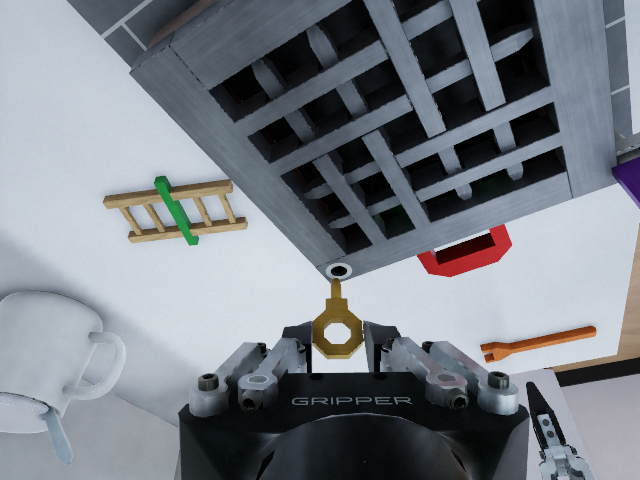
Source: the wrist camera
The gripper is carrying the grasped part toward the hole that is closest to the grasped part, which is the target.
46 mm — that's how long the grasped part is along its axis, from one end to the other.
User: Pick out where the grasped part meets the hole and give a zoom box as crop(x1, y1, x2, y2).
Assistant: crop(290, 250, 390, 350)
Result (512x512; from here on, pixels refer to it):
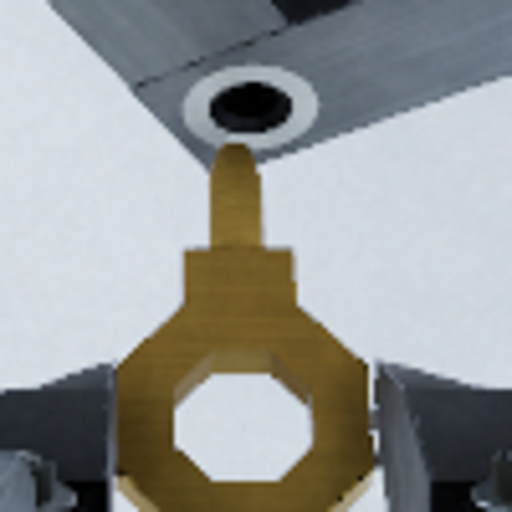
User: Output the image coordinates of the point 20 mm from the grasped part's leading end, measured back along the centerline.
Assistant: [239, 314]
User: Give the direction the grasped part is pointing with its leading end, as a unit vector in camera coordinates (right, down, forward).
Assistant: [-0.01, -0.82, 0.57]
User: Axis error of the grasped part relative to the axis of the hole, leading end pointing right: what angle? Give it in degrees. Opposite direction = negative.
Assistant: 1
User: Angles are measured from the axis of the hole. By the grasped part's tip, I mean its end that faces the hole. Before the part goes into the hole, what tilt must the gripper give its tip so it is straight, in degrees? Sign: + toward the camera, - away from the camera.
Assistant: -8°
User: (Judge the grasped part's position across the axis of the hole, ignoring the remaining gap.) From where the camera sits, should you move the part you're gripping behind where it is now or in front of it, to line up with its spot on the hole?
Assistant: In front
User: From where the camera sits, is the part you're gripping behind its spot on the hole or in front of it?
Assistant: Behind
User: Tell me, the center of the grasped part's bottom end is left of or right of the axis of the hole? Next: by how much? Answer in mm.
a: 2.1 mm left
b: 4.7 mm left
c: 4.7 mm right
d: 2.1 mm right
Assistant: a
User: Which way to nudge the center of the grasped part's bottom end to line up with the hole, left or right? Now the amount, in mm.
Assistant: 2.1 mm right
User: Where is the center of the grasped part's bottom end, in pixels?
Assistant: [234, 148]
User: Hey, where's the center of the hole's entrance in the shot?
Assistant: [250, 108]
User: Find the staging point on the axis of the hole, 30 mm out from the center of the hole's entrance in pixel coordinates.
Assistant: [265, 341]
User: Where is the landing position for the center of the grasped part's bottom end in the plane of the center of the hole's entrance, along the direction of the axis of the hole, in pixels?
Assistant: [232, 125]
